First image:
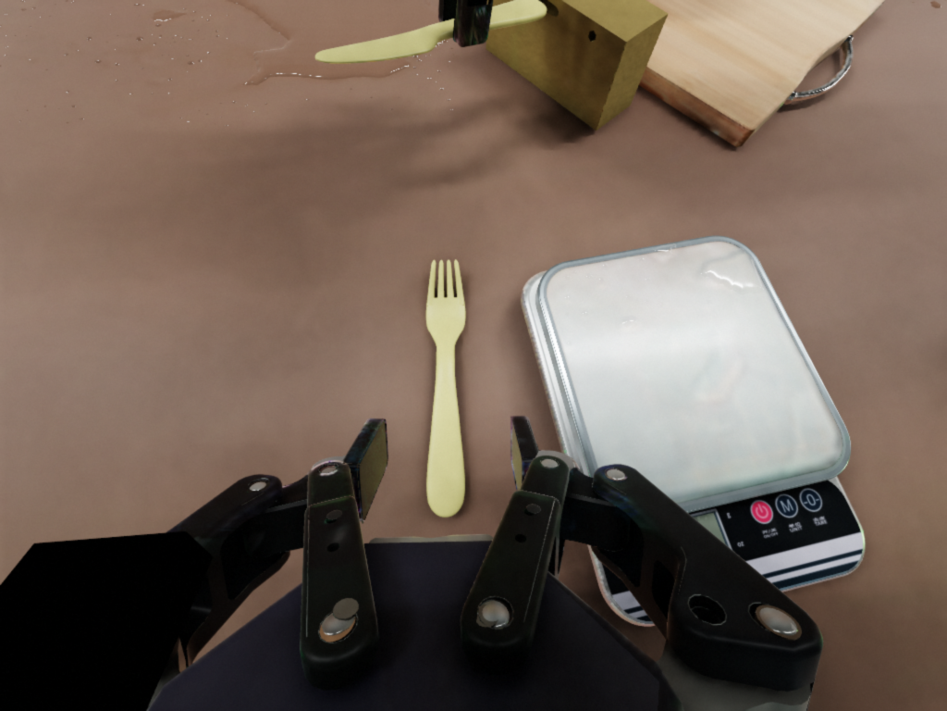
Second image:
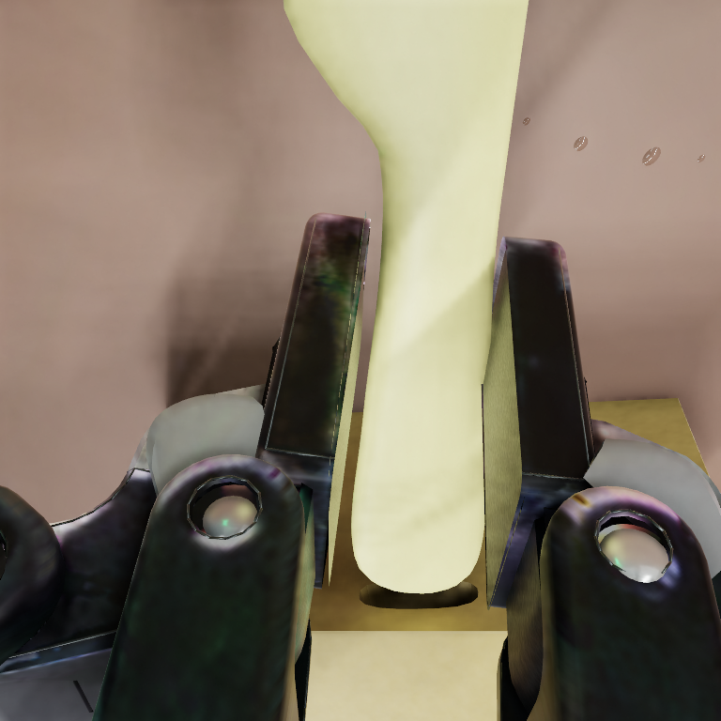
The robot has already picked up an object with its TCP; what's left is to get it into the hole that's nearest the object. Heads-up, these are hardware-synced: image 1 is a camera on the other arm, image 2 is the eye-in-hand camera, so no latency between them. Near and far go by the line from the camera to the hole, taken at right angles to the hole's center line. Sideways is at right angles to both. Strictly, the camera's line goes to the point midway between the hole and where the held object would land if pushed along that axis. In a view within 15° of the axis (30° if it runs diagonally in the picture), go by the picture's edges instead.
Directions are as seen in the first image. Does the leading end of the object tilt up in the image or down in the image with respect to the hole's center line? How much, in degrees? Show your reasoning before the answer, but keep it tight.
Leading end at (543, 6)
50 mm back along its center line: (487, 19)
If it were straight, that would be at (492, 36)
The difference has a component of 17.6 px up in the image
At about 1.84 px/mm, that's 17.6 / 1.84 = 9.6 mm
Its tail end leans asin(9.6 / 50) = 11° that way, so its leading end points down in the image
So: down, 11°
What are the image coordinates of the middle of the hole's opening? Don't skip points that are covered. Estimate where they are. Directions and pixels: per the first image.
(546, 6)
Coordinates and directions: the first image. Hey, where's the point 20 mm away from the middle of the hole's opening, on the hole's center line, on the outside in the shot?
(527, 17)
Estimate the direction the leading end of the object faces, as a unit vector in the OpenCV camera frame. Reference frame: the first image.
[0.82, -0.47, 0.31]
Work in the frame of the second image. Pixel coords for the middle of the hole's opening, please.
(418, 593)
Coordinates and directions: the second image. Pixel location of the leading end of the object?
(412, 587)
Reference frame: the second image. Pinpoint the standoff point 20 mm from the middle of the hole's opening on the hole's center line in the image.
(408, 526)
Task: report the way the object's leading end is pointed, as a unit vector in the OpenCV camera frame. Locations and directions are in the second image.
[0.00, 0.72, 0.70]
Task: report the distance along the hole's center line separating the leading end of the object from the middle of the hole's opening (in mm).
4.5 mm
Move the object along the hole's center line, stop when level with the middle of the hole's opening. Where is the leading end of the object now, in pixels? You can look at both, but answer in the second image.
(414, 601)
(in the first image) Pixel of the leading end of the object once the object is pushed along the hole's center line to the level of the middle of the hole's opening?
(547, 3)
